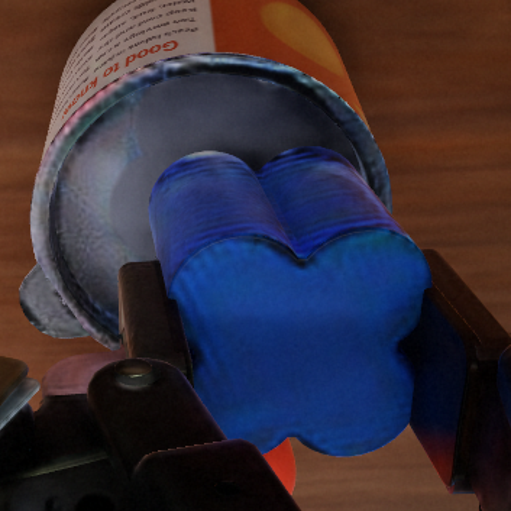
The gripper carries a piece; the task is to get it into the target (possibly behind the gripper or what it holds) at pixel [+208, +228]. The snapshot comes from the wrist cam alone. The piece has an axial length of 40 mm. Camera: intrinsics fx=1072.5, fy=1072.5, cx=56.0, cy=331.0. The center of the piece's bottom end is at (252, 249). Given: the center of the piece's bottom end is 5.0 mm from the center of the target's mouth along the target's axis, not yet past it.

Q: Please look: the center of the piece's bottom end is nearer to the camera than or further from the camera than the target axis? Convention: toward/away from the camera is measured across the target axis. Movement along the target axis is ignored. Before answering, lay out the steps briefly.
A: Leading end at (252, 249), target at (208, 228)
Gap along the axis ≈ 5.0 mm
Pushed straight in, it lands at (251, 235)
Its miss has a component of 11.9 px further from the camera
Scale that way ≈ 4.91 px/mm
Offset = 11.9 / 4.91 = 2.4 mm
Answer: Further
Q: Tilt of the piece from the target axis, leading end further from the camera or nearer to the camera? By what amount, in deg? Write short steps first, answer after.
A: If it were straight, the piece would be seen about 29° from end-on
It's seen about 24° from end-on
Its tail end leans 29 - 24 = 5° nearer to the camera, so its leading end points further from the camera
Answer: 5° further
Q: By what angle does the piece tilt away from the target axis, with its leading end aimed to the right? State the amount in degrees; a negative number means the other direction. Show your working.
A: Leading end at (252, 249)
30 mm back along its center line: (284, 321)
If it were straight, that would be at (266, 342)
The difference has a component of 20.1 px to the right
At about 6.69 px/mm, that's 20.1 / 6.69 = 3.0 mm
Its tail end leans asin(3.0 / 30) = 6° that way, so its leading end points to the left
Answer: -6
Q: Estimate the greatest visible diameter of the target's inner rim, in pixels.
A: 323
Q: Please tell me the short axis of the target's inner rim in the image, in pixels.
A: 282
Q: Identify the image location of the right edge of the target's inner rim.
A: (373, 208)
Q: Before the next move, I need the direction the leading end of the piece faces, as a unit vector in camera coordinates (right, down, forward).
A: [0.01, -0.44, 0.90]
